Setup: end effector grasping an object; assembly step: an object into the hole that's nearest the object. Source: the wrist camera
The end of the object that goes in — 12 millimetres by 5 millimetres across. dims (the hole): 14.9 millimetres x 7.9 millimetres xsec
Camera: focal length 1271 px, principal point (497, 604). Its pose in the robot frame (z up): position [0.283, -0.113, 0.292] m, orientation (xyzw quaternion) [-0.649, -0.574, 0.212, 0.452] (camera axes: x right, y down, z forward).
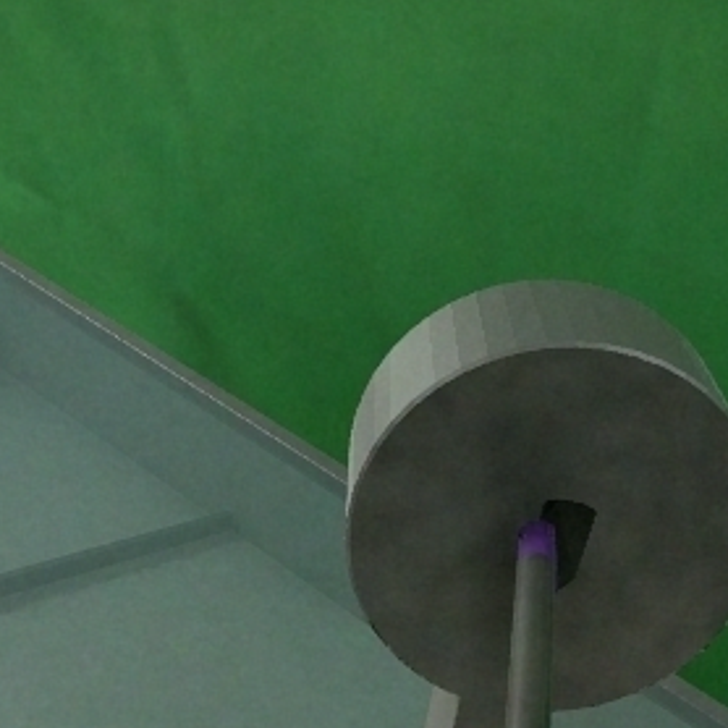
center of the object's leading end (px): (539, 554)
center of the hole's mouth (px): (558, 545)
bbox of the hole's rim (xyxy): [524, 499, 594, 589]
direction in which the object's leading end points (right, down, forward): [0.05, -0.52, 0.85]
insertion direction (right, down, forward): [-0.08, -0.53, 0.84]
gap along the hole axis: 0.22 cm
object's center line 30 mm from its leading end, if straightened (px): (565, 673)
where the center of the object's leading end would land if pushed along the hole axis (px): (538, 546)
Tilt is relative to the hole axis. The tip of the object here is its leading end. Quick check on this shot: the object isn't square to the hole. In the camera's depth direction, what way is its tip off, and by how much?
Away from the camera, 3°
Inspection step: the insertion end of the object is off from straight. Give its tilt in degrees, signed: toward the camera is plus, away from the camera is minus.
-3°
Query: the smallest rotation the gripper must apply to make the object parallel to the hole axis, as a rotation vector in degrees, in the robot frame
[0, -1, 7]
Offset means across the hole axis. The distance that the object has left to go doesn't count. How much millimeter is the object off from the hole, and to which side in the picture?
3.0 mm to the left
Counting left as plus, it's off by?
3.0 mm
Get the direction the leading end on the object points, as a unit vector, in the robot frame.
[-0.95, 0.30, 0.01]
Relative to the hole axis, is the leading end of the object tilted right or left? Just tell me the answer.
right
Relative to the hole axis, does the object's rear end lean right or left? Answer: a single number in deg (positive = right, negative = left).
-7
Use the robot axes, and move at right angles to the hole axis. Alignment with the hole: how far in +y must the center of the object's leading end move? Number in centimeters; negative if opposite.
0.29
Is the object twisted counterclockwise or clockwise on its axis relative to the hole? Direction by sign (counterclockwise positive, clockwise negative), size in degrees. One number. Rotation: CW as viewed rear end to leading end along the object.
20
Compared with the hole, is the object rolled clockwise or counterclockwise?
counterclockwise
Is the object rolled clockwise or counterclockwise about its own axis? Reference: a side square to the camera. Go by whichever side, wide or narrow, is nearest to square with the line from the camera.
counterclockwise
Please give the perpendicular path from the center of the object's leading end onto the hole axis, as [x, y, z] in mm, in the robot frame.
[0.5, 2.9, 0.8]
